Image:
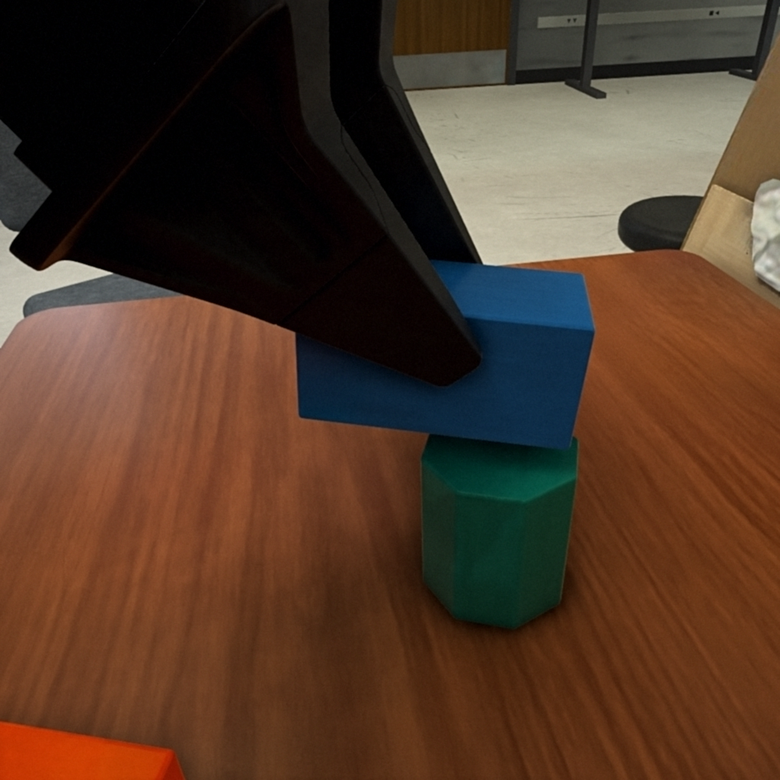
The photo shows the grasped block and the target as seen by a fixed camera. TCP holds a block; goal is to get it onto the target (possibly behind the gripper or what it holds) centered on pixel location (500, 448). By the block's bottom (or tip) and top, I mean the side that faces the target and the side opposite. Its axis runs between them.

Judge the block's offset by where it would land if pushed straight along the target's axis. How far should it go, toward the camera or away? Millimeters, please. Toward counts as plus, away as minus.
+5.4 mm

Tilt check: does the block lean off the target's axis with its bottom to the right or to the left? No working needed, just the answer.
Left

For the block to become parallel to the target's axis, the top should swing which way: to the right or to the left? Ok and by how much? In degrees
4 degrees left

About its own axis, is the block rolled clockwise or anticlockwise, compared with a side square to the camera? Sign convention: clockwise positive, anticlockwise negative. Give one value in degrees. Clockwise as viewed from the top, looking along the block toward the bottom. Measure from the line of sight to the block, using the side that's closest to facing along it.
3
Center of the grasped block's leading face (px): (436, 400)
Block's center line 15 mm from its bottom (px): (441, 344)
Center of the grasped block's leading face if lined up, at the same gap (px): (502, 415)
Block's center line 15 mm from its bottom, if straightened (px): (436, 344)
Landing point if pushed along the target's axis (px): (437, 432)
